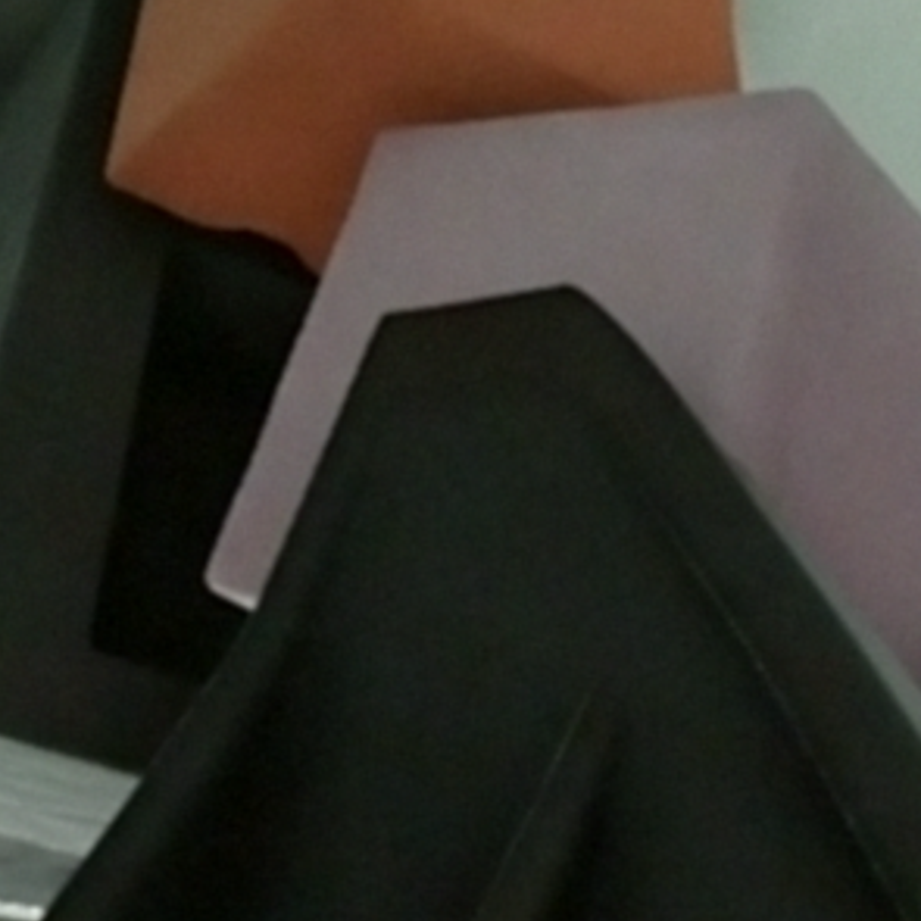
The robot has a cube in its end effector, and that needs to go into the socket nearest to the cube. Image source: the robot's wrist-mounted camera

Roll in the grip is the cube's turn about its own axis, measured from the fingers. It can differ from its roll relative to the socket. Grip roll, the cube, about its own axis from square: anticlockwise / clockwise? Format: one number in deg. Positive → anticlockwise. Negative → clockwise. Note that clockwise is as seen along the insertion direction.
0
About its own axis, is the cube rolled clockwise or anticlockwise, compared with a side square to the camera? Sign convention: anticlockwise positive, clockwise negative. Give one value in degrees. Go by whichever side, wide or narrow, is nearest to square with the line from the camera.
-18
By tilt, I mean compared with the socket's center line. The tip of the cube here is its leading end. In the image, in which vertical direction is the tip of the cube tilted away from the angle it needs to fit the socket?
Up
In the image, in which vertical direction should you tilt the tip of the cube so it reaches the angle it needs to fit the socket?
Down
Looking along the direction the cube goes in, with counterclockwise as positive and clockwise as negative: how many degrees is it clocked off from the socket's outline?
-3°
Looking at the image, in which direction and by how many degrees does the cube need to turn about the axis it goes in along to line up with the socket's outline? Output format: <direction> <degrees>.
counterclockwise 3
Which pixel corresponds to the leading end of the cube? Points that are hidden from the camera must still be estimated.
x=451, y=447
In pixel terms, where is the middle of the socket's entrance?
x=343, y=501
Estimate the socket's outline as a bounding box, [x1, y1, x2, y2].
[85, 230, 541, 762]
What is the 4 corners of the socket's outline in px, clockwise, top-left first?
x=170, y=230, x=541, y=376, x=521, y=762, x=85, y=648
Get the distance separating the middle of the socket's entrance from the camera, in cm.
12.6 cm
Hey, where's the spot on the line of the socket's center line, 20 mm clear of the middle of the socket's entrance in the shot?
x=490, y=415
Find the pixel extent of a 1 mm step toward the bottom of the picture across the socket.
12.5
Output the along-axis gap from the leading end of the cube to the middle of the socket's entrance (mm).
14.7 mm
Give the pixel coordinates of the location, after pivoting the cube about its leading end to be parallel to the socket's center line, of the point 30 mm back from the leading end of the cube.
x=736, y=273
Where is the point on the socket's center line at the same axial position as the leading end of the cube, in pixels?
x=448, y=441
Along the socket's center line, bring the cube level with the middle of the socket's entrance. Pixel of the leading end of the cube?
x=346, y=506
